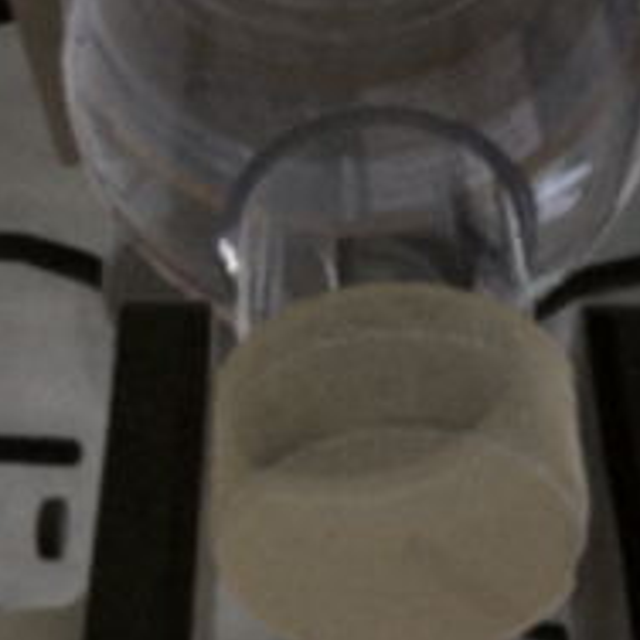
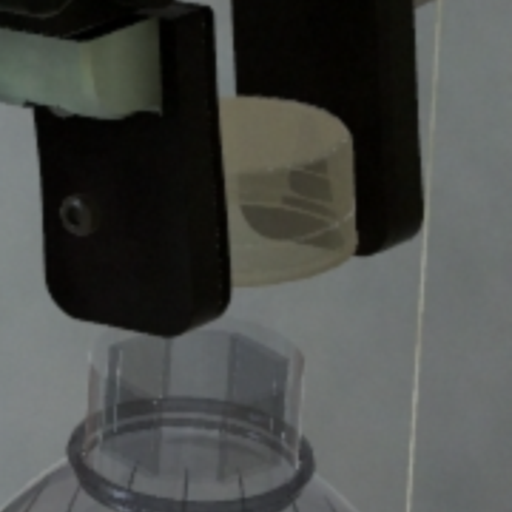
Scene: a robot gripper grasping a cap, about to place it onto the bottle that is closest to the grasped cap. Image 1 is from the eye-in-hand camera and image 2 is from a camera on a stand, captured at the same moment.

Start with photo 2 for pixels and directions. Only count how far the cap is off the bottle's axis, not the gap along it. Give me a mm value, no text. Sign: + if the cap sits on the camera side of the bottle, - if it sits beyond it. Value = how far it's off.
2.4
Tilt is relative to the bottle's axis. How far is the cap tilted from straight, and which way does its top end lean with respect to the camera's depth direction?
4.0 degrees, top end away from the camera
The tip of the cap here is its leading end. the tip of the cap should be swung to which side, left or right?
left
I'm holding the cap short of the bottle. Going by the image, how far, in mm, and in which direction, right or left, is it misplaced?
3.3 mm, right
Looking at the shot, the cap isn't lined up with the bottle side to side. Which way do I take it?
Left
